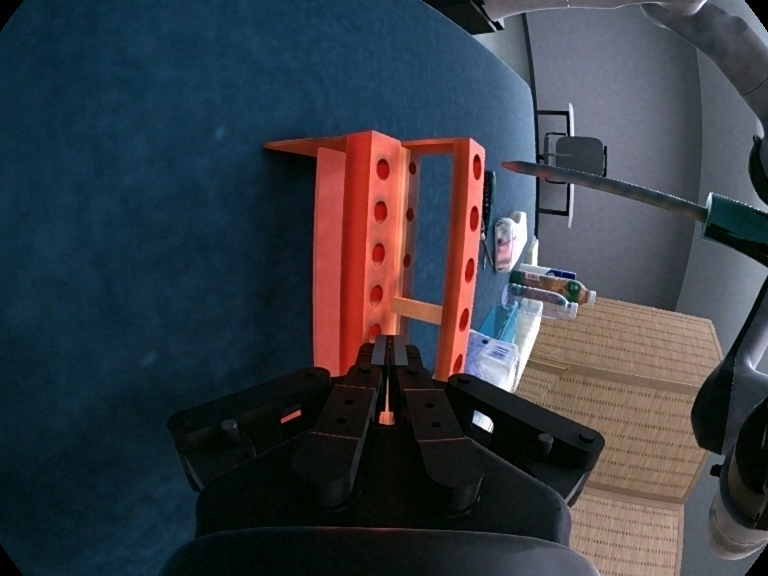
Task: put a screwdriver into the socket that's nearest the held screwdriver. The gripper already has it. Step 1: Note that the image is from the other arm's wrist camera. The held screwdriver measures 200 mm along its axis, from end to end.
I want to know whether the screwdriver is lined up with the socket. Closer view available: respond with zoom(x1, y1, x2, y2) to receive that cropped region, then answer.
zoom(460, 110, 560, 210)
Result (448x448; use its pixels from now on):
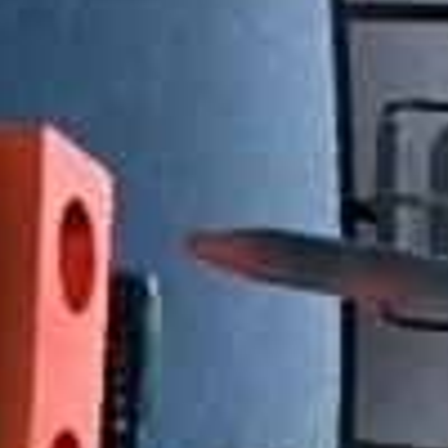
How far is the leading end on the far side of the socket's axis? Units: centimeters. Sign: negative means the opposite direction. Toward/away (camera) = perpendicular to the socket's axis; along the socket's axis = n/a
0.3
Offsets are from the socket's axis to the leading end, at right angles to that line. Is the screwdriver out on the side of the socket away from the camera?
Yes
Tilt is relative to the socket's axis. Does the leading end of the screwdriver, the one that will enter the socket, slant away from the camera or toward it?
away
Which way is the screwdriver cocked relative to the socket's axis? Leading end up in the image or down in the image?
up
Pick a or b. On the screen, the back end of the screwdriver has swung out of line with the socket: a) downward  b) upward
a
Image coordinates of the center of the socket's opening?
(78, 256)
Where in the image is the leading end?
(187, 243)
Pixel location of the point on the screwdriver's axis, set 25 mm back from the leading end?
(407, 280)
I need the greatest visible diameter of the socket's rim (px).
115 px
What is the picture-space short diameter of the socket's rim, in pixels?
37 px
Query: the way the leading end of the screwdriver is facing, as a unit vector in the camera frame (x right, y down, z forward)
[-0.66, -0.34, 0.68]
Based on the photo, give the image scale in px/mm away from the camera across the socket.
3.0
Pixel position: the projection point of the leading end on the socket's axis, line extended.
(180, 259)
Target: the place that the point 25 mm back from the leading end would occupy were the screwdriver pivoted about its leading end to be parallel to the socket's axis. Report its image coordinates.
(421, 256)
